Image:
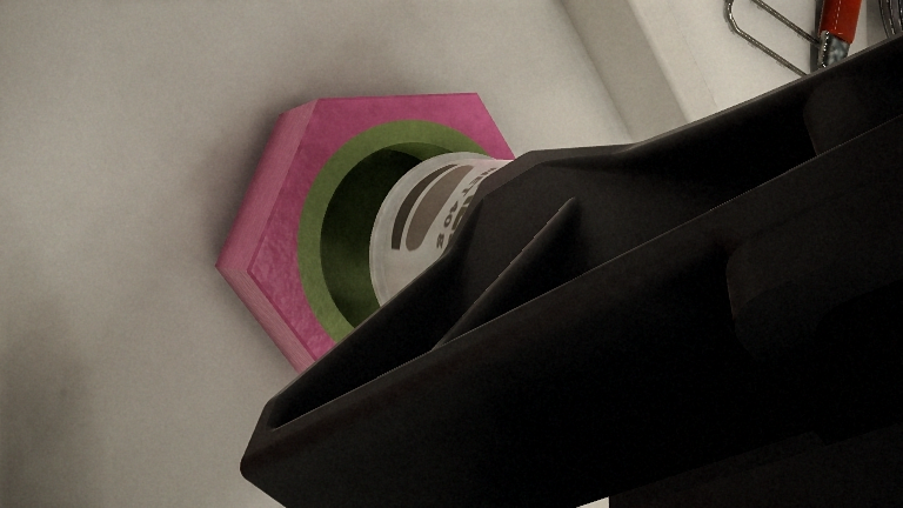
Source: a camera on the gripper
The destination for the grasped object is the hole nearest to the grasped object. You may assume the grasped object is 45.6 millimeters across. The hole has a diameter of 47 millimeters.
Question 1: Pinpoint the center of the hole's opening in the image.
[419, 246]

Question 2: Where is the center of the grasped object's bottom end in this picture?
[460, 253]

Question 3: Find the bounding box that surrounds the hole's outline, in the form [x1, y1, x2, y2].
[320, 142, 505, 350]

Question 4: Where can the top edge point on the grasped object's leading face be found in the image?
[467, 152]

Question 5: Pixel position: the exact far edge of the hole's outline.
[505, 250]

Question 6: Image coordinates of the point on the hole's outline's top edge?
[423, 142]

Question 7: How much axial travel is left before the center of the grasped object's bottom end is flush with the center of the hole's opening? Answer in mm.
4.1 mm

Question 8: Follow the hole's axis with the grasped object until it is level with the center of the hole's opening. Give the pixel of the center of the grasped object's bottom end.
[451, 253]

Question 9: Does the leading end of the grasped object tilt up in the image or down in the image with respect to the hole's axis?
up

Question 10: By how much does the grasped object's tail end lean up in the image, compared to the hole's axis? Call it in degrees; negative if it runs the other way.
-2

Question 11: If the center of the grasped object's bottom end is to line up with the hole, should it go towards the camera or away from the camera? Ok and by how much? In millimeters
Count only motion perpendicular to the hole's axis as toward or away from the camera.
8.6 mm towards
